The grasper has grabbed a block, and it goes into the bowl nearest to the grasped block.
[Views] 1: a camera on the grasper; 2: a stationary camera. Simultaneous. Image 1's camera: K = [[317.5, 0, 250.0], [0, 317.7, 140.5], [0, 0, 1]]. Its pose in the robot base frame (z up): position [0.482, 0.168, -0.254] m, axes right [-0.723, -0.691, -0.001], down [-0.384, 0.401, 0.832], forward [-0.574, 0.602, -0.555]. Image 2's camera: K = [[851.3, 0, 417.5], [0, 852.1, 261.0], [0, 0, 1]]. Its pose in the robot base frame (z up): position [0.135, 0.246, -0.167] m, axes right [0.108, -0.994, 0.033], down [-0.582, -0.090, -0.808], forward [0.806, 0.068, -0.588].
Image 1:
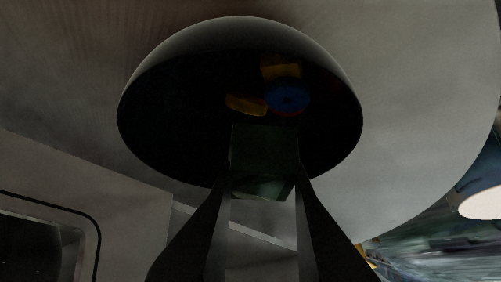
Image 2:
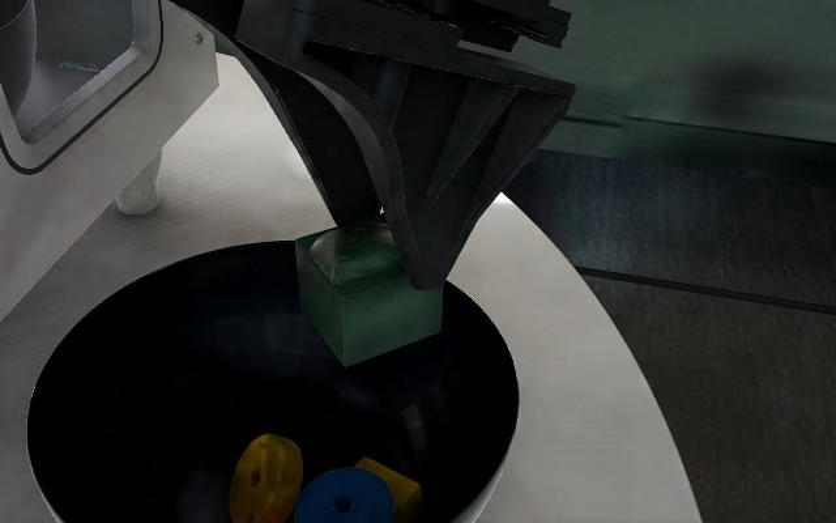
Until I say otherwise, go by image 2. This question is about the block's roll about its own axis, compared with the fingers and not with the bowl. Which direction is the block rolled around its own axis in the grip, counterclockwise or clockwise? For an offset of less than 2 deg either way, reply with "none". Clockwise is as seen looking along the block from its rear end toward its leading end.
clockwise

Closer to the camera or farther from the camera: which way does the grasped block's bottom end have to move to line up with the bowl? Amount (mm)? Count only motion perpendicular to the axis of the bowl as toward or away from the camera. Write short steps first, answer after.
Image 2: leading end at [369, 319], bowl at [281, 375]
Image 1: leading end at [260, 142], bowl at [240, 141]
Let g be the gap along the axis, d the offset away from image 2's camera, and s the offset to the right in image 2
s ≈ 32.4 mm
In image 2 it looks 16.3 mm out along the axis: 0.73 g + 0.69 d - 0.05 s = 16.3
In image 1 it looks 0.4 mm out along the axis: 0.83 g - 0.27 d - 0.49 s = 0.4
Solving: g = 20.9 mm, d = 3.9 mm
=> closer, 3.9 mm

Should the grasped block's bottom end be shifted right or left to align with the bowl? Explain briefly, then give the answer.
Leading end at [369, 319], bowl at [281, 375]
Gap along the axis ≈ 20.6 mm
Pushed straight in, it lands at [369, 362]
Its miss has a component of 89.1 px right
Scale that way ≈ 2.75 px/mm
Offset = 89.1 / 2.75 = 32.4 mm
=> left

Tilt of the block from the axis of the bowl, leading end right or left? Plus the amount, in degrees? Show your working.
Leading end at [369, 319]
30 mm back along its center line: [368, 250]
If it were straight, that would be at [369, 250]
The difference has a component of 1.6 px left
At about 2.99 px/mm, that's 1.6 / 2.99 = 0.5 mm
Its rear end leans asin(0.5 / 30) = 1° that way, so its leading end points right
=> right, 1 deg

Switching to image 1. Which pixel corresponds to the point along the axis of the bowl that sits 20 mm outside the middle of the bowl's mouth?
[240, 165]

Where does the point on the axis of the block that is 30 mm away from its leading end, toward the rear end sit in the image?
[260, 187]

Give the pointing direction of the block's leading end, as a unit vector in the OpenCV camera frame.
[0.01, -0.84, 0.54]

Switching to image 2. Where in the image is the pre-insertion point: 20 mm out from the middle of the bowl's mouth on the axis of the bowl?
[277, 333]

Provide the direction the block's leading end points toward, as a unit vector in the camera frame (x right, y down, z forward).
[-0.02, 0.81, 0.59]

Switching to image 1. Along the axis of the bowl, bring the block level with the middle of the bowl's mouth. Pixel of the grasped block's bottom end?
[259, 116]
